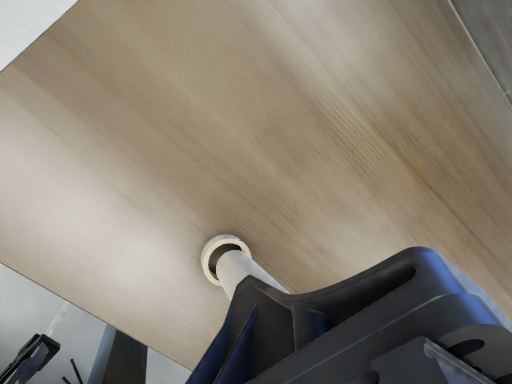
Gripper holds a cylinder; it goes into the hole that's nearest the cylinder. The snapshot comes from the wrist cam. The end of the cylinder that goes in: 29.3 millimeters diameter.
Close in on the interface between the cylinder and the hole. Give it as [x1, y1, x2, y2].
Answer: [170, 220, 270, 320]
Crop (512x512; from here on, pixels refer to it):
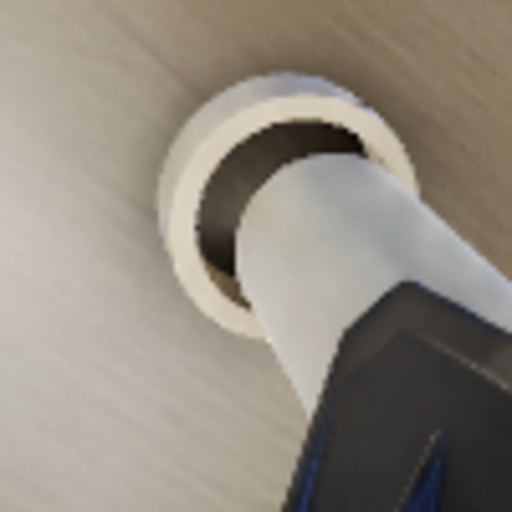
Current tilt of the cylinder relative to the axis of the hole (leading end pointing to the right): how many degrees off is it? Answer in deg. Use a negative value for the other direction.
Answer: +1
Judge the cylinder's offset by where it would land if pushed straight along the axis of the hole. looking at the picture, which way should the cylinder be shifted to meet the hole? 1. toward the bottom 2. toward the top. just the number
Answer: 2
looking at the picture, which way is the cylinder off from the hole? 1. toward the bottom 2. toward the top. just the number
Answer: 1
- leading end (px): [326, 244]
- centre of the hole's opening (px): [297, 218]
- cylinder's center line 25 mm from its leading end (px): [367, 298]
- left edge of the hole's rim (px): [195, 230]
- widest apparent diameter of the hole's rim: 210 px
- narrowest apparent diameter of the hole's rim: 187 px
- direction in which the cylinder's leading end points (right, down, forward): [-0.31, -0.04, 0.95]
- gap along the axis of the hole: 4.3 mm
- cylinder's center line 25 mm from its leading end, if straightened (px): [370, 305]
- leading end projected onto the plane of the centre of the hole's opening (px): [319, 234]
